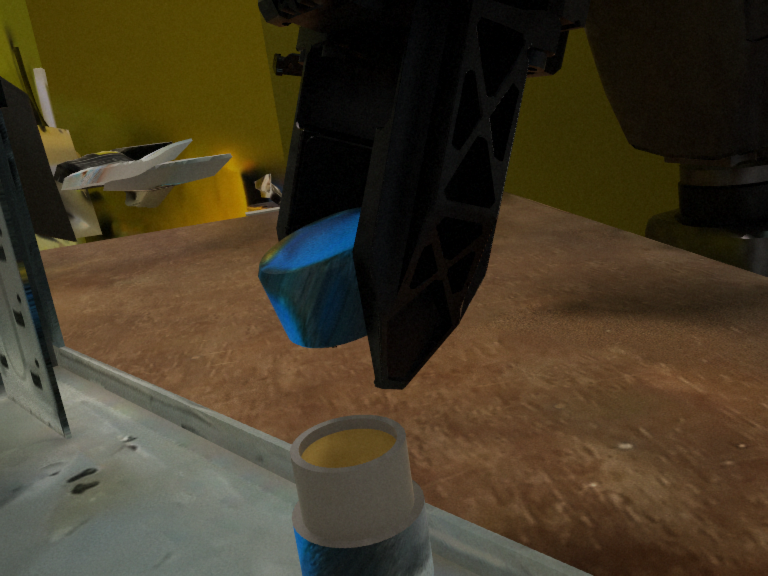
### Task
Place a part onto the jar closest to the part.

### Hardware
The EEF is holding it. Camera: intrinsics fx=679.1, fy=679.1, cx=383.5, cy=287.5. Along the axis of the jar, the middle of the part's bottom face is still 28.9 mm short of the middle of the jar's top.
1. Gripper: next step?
Tilt the part's tail end 15 degrees right and 8 degrees to the far side, pivoting on its bottom. Move the part 6 mm left and 9 mm to the near side. Then push it straight on.
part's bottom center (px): (354, 308)
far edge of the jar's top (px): (345, 416)
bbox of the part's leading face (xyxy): [288, 271, 421, 350]
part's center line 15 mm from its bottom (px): (329, 252)
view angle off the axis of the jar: 63 degrees
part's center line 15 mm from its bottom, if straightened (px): (345, 245)
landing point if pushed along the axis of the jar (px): (371, 420)
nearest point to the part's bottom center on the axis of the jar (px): (329, 323)
